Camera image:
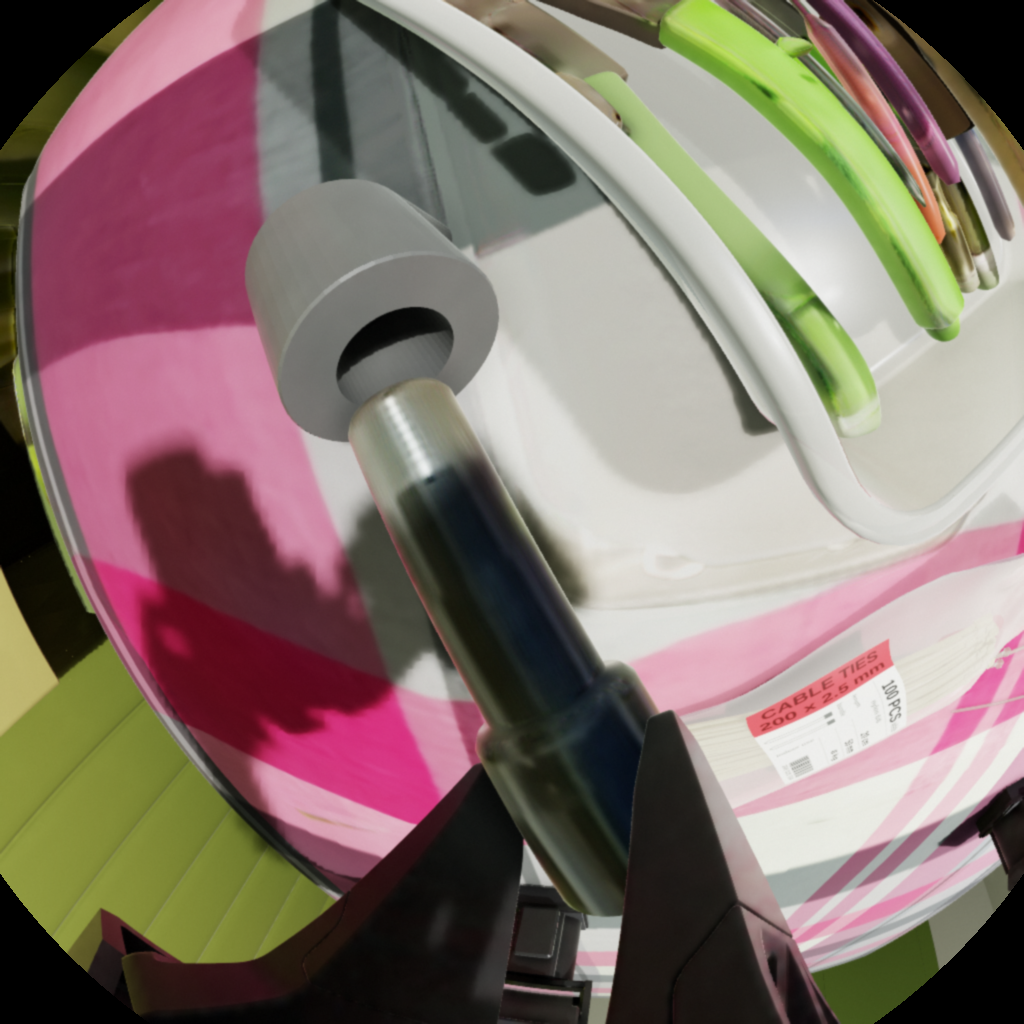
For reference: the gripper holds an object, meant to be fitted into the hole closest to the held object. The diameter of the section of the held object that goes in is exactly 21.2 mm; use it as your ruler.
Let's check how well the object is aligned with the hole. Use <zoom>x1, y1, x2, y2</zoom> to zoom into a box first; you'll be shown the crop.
<zoom>160, 230, 720, 790</zoom>
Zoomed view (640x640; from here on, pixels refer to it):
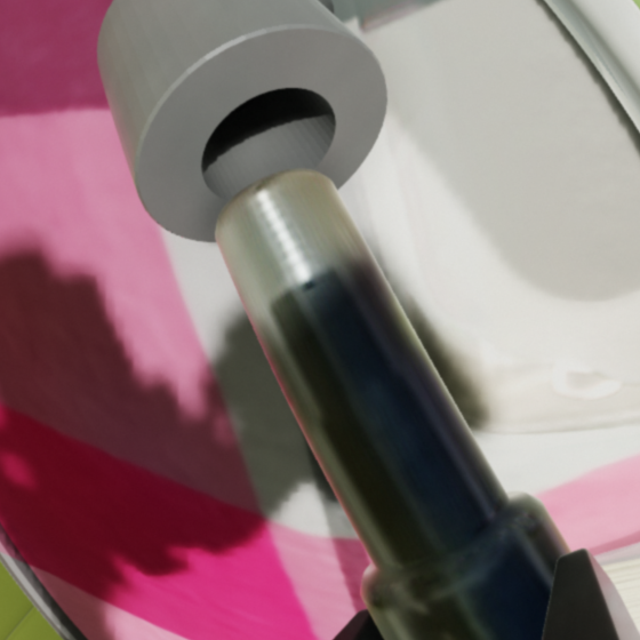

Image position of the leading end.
x=272, y=207

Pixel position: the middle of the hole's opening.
x=271, y=149

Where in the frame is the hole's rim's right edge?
x=333, y=112

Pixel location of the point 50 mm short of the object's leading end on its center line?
x=419, y=495

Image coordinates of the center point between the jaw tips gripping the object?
x=472, y=605

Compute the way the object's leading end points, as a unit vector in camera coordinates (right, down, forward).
[-0.47, -0.87, 0.17]

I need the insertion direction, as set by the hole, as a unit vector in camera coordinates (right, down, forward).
[-0.53, -0.79, 0.30]

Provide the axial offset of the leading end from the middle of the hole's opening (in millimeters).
3 mm

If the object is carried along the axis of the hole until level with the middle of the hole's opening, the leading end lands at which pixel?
x=265, y=195

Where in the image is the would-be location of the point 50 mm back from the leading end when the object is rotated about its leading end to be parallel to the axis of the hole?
x=445, y=484

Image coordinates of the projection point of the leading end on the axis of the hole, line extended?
x=278, y=160

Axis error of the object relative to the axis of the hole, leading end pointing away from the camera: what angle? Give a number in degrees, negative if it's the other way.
-7.6

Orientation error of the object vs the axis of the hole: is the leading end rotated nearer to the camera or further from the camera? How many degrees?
Nearer, 7.6°

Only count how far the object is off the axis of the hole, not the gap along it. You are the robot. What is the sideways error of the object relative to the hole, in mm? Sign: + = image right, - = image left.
-5 mm

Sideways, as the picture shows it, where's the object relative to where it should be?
Too far left

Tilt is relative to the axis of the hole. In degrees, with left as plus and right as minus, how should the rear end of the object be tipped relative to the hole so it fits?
-4.8°

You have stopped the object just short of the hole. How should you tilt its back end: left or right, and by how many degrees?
Right, 4.8°

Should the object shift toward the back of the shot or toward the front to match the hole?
Toward the front

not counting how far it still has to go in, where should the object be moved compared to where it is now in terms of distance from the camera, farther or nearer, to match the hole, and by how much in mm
nearer, 9 mm
